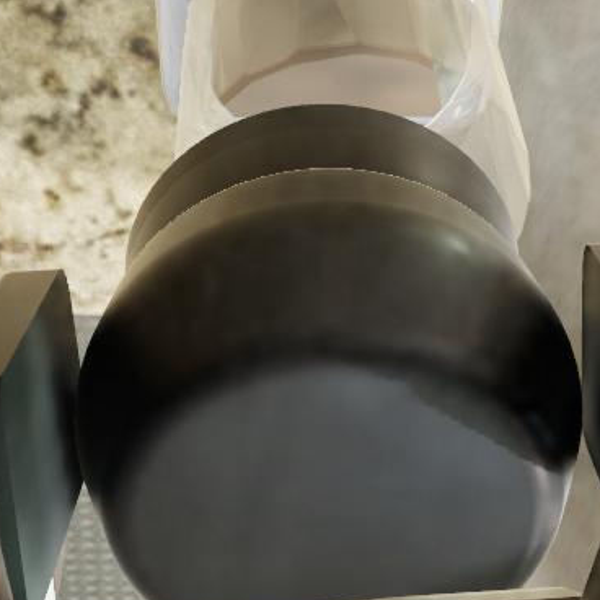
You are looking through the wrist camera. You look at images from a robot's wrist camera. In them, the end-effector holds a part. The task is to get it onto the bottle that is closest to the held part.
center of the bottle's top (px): [353, 211]
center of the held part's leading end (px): [323, 280]
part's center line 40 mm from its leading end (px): [335, 509]
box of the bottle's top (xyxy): [177, 55, 527, 341]
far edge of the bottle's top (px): [362, 342]
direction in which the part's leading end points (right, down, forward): [-0.06, -0.57, 0.82]
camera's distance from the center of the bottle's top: 16.1 cm
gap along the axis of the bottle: 0.55 cm
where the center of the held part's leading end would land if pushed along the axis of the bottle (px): [322, 252]
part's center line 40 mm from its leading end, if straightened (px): [339, 536]
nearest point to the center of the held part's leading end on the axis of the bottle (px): [356, 238]
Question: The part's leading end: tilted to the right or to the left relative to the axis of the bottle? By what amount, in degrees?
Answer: 0 degrees
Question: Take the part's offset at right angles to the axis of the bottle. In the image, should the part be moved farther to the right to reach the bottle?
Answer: Yes
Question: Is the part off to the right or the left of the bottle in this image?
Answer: The left
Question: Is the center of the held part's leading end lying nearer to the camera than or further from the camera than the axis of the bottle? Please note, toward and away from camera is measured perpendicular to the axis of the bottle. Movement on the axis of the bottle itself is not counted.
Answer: further
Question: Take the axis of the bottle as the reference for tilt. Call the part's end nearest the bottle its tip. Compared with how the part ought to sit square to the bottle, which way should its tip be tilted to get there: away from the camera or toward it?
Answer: Toward it
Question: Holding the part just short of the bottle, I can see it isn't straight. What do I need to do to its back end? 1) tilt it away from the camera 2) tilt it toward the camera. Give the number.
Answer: 1
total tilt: 5 degrees
